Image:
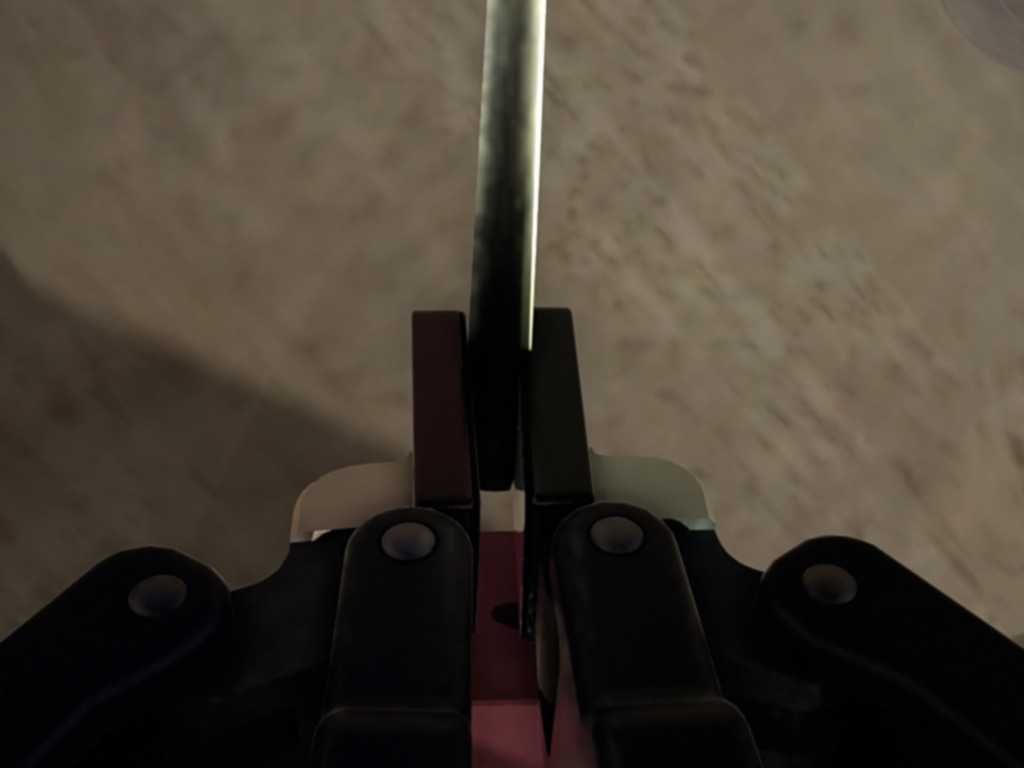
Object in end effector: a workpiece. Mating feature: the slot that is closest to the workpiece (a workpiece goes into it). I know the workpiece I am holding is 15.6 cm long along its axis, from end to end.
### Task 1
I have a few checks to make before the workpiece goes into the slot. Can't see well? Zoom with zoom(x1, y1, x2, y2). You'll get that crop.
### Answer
zoom(240, 240, 690, 690)
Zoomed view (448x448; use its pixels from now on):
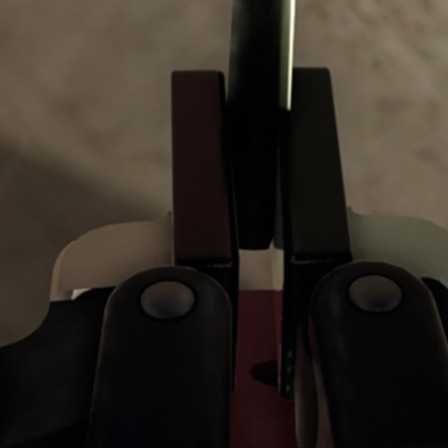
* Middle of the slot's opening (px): [294, 374]
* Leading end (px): [251, 247]
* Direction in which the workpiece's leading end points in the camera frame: [-0.05, 0.82, 0.57]
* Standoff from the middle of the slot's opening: 18.1 mm
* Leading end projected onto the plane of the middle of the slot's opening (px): [246, 360]
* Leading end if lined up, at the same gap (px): [302, 261]

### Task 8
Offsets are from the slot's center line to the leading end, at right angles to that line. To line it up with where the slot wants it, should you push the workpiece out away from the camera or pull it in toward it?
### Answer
Pull in

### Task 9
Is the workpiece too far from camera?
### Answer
Yes

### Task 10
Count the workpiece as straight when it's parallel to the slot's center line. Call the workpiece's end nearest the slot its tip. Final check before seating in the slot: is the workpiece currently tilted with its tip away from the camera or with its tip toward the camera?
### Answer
It is tilted with its tip 6° away from the camera.

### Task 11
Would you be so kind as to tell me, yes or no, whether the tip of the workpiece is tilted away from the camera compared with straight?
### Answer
Yes

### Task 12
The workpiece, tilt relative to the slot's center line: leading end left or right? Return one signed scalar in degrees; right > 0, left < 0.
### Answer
0

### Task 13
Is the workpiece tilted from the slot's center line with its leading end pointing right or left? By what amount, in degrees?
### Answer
0°
